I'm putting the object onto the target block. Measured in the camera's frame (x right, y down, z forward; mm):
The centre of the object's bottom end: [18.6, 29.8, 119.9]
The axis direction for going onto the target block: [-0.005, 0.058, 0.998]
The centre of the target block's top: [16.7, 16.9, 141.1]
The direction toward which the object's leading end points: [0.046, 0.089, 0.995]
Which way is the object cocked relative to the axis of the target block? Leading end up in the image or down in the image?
Down

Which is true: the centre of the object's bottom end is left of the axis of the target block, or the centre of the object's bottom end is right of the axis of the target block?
Right

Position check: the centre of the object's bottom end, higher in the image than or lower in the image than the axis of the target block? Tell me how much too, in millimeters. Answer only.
14.1 mm lower

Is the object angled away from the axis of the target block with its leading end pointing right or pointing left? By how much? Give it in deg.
3 degrees right
